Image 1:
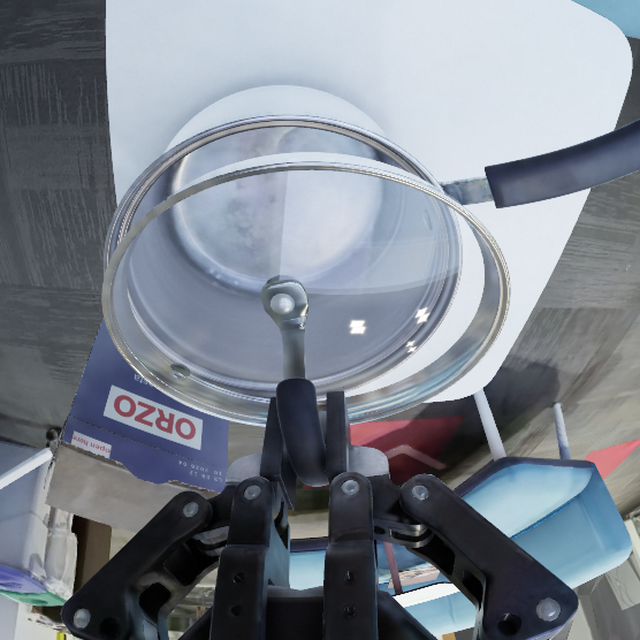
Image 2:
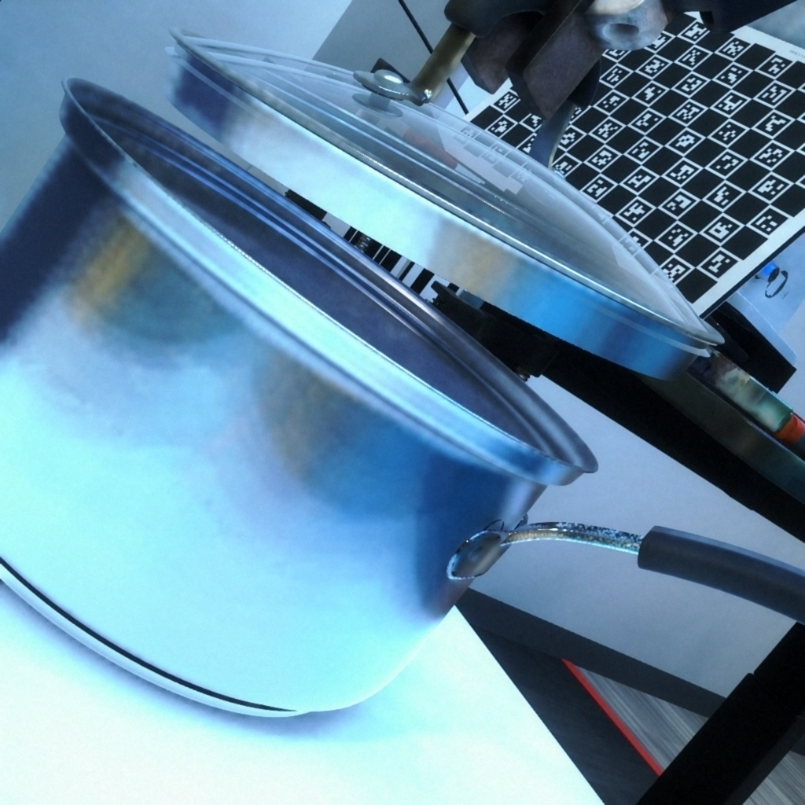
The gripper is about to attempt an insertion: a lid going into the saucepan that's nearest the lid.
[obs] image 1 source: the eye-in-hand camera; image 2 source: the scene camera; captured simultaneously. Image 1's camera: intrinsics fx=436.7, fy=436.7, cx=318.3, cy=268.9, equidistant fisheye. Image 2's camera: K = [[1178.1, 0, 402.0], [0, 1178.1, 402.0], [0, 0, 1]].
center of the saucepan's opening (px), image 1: (285, 295)
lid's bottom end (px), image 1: (306, 315)
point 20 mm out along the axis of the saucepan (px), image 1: (286, 325)
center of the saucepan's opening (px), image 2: (343, 272)
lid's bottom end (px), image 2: (426, 232)
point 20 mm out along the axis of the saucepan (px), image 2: (386, 214)
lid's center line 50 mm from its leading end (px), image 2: (517, 66)
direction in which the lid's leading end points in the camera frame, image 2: [-0.48, 0.85, 0.23]
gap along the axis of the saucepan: 22.6 mm
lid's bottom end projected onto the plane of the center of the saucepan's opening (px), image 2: (377, 298)
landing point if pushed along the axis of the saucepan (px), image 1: (303, 282)

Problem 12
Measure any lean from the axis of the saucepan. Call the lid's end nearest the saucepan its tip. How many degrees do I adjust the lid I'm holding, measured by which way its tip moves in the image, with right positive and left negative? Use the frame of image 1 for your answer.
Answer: -3.0°

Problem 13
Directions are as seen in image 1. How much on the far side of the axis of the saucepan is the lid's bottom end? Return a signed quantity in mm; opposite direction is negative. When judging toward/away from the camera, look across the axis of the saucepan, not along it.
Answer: -7.5

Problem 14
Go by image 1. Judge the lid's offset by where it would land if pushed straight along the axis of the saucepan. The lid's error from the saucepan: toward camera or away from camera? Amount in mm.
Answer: Toward camera, 7.5 mm.

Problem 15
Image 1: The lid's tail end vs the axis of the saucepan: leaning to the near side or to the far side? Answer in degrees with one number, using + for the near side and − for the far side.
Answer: -7.3

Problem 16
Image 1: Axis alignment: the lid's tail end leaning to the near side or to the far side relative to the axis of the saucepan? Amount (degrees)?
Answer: far side, 7.3°

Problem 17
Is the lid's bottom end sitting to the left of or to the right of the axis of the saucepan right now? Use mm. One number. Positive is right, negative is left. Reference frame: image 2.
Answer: 11.8

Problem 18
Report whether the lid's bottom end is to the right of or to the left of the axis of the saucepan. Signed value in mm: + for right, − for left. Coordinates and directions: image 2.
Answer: 11.8
